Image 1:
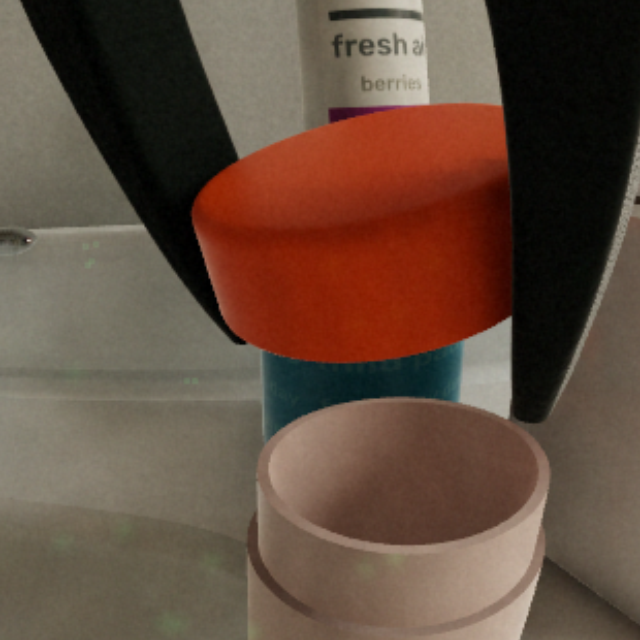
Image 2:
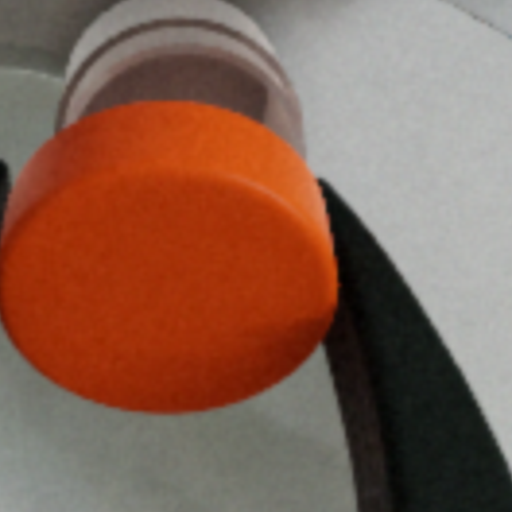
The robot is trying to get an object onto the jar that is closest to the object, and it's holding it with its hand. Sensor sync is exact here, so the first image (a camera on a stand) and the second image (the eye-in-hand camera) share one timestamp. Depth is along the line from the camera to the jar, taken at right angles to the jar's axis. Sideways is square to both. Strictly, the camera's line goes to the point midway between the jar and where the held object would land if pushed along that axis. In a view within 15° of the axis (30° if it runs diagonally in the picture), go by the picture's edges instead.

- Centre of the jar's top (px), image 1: (404, 460)
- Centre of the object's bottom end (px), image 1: (388, 260)
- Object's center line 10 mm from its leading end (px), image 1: (376, 201)
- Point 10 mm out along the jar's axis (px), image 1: (408, 409)
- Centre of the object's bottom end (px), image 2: (166, 235)
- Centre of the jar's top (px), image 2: (183, 164)
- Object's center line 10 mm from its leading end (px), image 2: (165, 275)
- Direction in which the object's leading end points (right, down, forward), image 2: [0.06, -0.66, 0.74]
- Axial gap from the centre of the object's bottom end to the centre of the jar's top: 35 mm
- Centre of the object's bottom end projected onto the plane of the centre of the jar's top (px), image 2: (160, 164)
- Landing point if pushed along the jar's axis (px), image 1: (382, 453)
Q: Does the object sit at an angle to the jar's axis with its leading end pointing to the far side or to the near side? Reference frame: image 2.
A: Near side
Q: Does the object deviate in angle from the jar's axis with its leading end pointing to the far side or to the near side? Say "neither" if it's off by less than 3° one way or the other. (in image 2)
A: Near side
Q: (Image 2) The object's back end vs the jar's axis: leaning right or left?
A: Left
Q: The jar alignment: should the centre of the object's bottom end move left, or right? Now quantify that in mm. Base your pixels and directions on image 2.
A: 5 mm right
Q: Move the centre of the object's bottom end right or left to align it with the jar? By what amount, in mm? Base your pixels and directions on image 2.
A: 5 mm right
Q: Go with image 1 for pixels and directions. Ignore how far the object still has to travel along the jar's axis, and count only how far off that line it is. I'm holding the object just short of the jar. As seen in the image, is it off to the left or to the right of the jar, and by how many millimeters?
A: To the left, 4 mm
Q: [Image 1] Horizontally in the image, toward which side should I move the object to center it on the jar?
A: The right.
